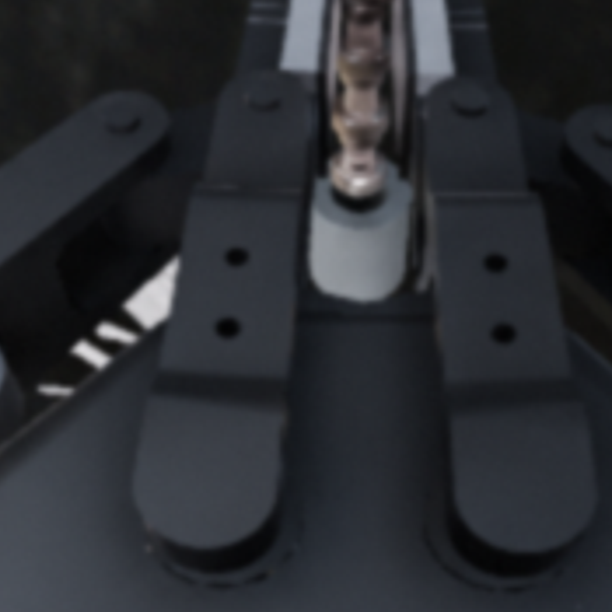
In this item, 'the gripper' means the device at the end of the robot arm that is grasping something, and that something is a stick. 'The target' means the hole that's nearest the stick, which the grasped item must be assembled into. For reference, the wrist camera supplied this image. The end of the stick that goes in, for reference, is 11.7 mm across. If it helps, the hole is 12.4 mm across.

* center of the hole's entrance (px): (359, 190)
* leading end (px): (358, 179)
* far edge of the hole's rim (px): (360, 169)
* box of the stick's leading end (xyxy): [330, 159, 386, 199]
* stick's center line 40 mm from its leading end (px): (363, 28)
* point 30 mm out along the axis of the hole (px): (362, 89)
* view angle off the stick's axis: 43°
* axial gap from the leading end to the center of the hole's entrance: 5.7 mm
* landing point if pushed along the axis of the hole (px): (357, 196)
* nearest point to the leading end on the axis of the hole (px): (360, 173)

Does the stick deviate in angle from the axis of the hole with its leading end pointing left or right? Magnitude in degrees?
0°

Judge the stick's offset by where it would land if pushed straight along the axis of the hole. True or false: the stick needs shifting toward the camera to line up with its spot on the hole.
False

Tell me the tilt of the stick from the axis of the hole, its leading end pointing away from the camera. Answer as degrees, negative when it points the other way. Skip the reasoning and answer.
-1
